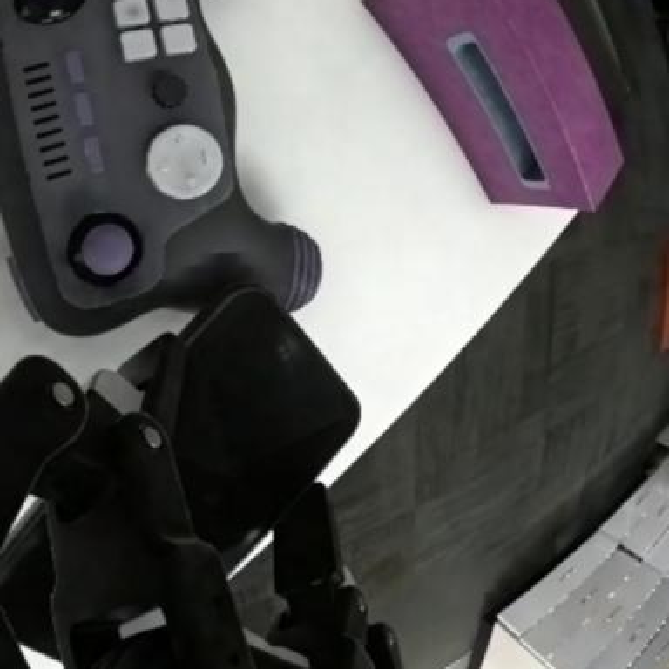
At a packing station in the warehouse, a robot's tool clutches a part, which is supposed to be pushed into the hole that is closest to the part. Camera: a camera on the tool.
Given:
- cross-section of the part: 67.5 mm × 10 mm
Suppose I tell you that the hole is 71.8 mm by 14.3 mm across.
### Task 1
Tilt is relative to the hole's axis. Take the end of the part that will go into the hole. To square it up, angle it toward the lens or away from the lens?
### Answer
Toward the lens

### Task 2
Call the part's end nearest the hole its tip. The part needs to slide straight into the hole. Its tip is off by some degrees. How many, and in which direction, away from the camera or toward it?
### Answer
6.1 degrees, away from the camera.

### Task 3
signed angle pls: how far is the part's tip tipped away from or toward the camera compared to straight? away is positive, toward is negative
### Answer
+6.1°

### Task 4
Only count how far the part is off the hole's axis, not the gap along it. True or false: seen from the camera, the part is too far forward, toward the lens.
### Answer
True

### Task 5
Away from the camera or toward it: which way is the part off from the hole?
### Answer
toward

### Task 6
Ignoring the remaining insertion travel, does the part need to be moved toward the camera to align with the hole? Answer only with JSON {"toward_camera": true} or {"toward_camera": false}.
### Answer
{"toward_camera": false}

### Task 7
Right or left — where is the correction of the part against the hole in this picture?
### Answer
Left

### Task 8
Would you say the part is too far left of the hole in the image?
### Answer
No
